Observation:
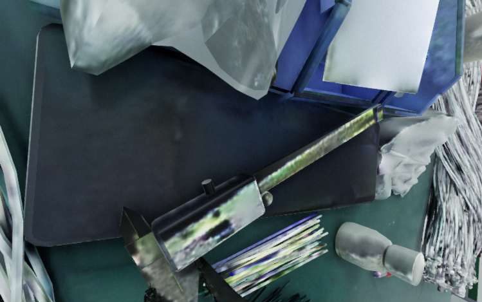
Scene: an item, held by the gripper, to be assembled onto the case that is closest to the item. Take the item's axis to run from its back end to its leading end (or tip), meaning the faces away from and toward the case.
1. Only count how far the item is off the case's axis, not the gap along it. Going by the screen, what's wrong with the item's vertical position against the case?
It's low
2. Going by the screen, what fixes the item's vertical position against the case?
Bring it higher
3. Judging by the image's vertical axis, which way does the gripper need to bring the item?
Up
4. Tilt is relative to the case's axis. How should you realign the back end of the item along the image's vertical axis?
Tilt it up
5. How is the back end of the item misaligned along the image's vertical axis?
Tilted down
